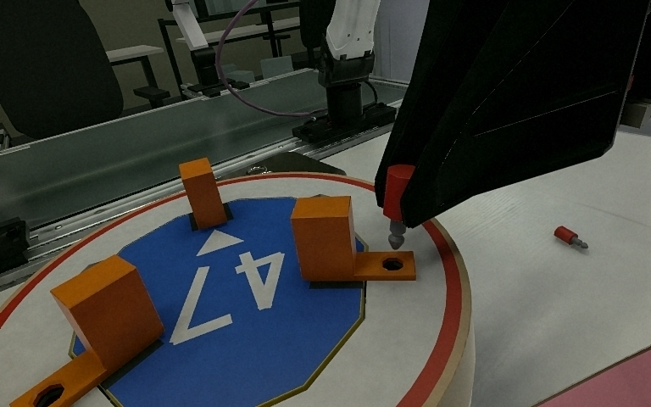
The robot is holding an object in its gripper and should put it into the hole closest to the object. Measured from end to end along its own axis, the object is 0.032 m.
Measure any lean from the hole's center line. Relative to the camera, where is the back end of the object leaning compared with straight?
Away from the camera

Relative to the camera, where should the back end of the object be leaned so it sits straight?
Toward the camera

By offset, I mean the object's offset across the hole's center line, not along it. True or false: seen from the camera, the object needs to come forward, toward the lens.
True

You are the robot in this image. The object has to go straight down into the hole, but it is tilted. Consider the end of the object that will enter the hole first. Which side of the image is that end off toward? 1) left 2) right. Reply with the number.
1

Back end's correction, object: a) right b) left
b

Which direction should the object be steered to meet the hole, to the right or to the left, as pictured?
It should be steered to the left.

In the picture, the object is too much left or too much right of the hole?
Too much right
